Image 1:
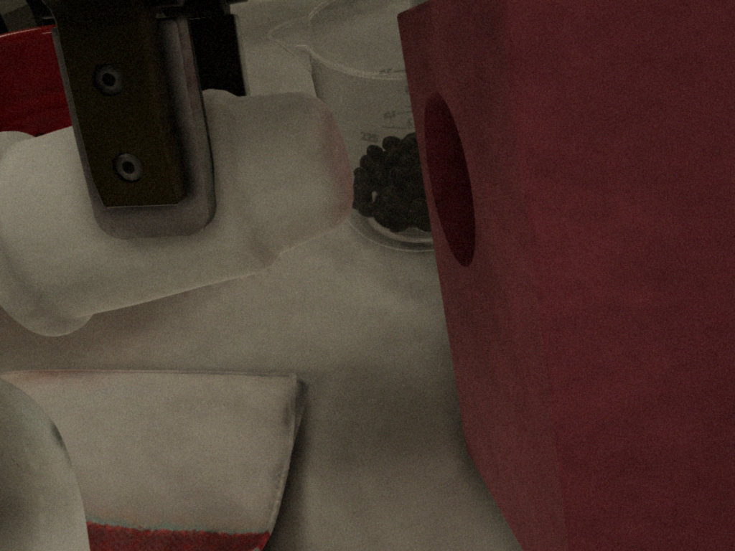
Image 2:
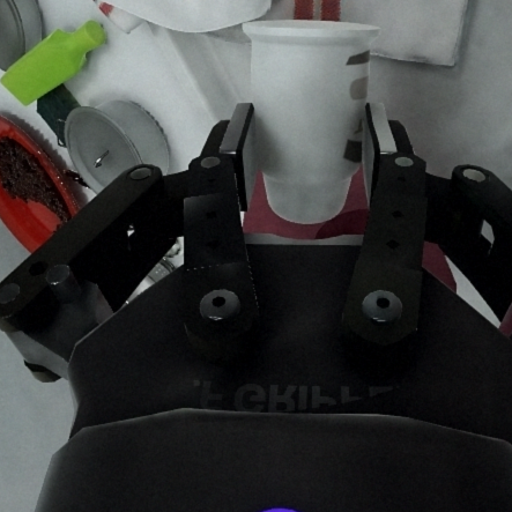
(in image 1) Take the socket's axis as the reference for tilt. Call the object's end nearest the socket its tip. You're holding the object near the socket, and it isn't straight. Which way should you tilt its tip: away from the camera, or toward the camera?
away
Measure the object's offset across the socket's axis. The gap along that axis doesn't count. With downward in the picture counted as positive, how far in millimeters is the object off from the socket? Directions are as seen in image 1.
-10.2 mm
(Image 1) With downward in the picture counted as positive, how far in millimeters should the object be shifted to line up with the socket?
+10.2 mm
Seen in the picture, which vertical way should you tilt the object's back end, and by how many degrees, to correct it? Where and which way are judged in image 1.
Up, 3°
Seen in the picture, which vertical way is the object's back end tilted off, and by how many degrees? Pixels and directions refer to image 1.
Down, 3°
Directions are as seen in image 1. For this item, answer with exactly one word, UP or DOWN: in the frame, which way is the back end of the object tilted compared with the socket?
DOWN
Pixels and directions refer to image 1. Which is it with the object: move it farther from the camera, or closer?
Move it farther from the camera, 21.7 mm.
